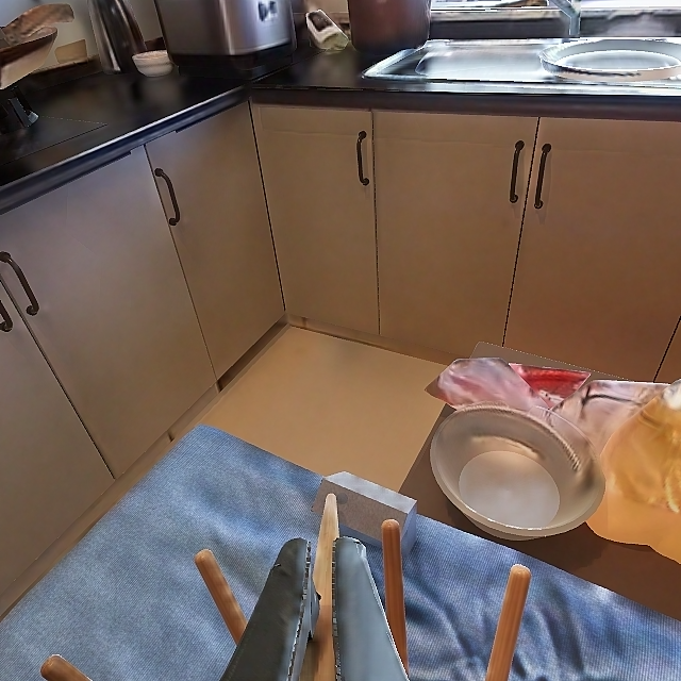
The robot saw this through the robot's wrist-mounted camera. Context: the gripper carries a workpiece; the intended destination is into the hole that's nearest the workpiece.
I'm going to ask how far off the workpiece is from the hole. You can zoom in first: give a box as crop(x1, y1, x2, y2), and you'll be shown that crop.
crop(280, 440, 390, 550)
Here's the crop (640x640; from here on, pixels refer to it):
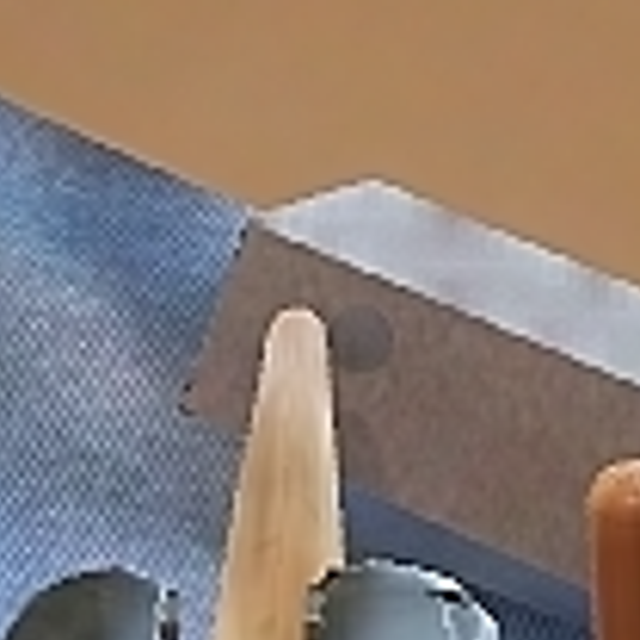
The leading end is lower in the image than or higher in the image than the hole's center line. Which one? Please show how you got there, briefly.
Leading end at [297, 337], hole at [360, 339]
Gap along the axis ≈ 9.2 mm
Pushed straight in, it lands at [319, 326]
Its miss has a component of 11.5 px toward the top of the picture
Scale that way ≈ 10.27 px/mm
Offset = 11.5 / 10.27 = 1.1 mm
Final answer: Higher
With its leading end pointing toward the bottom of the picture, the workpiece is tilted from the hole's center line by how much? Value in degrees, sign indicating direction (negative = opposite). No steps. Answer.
0
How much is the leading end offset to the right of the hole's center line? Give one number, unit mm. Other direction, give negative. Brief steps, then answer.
Leading end at [297, 337], hole at [360, 339]
Gap along the axis ≈ 9.2 mm
Pushed straight in, it lands at [319, 326]
Its miss has a component of 41.2 px to the left
Scale that way ≈ 9.54 px/mm
Offset = 41.2 / 9.54 = 4.3 mm
Final answer: -4.3
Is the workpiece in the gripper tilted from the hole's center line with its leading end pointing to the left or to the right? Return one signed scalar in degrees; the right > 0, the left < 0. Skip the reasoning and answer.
-14
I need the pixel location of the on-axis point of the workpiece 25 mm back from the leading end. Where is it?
[295, 371]
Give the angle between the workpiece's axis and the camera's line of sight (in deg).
7
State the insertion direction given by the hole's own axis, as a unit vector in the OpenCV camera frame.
[0.22, 0.18, 0.96]
